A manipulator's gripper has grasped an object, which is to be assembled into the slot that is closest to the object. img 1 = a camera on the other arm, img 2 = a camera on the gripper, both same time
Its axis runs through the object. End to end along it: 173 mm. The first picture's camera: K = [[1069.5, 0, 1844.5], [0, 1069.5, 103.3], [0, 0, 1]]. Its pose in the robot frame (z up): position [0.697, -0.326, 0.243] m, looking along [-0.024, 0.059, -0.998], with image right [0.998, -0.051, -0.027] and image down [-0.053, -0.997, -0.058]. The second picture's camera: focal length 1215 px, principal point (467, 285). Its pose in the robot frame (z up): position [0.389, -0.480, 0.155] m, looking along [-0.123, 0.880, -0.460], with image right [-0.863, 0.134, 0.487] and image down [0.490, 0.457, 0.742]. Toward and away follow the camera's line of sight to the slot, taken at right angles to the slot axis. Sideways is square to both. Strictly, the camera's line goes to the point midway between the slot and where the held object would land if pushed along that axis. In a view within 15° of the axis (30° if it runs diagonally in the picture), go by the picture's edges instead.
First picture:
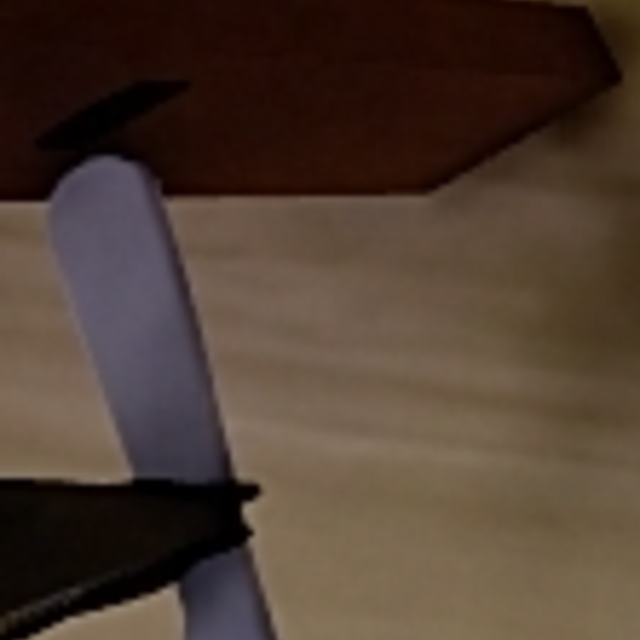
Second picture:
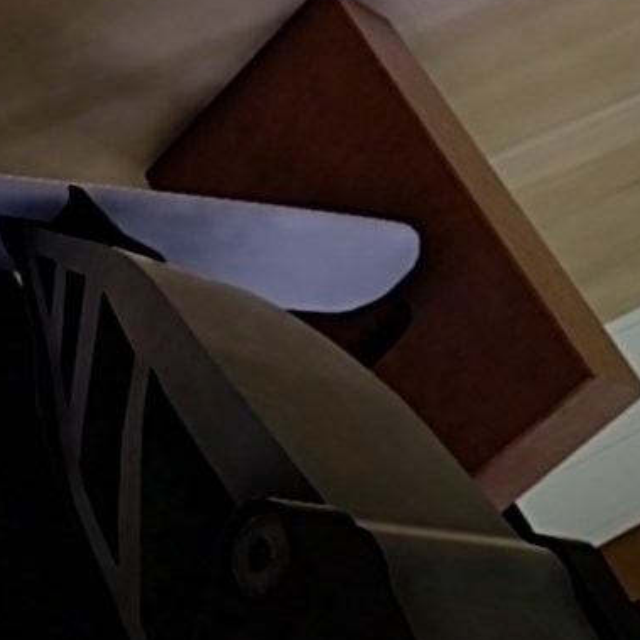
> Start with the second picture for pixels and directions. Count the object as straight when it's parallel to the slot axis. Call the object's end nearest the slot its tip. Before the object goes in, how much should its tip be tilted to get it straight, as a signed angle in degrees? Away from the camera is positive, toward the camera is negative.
-4°
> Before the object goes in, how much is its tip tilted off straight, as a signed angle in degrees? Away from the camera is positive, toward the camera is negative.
+4°
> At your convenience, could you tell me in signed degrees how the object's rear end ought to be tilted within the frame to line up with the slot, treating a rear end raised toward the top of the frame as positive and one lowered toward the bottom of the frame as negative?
+5°
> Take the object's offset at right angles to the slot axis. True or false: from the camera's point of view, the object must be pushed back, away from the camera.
True
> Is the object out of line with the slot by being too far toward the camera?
Yes
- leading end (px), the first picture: (88, 165)
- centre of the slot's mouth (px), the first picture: (109, 114)
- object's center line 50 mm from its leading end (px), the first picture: (157, 409)
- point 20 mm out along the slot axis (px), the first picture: (155, 212)
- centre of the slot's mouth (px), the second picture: (360, 352)
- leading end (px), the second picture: (396, 276)
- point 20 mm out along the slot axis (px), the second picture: (281, 335)
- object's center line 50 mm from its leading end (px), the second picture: (186, 242)
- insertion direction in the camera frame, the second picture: [0.52, 0.18, 0.84]
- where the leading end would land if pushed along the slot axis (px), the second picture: (404, 279)
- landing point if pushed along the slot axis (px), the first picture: (83, 154)
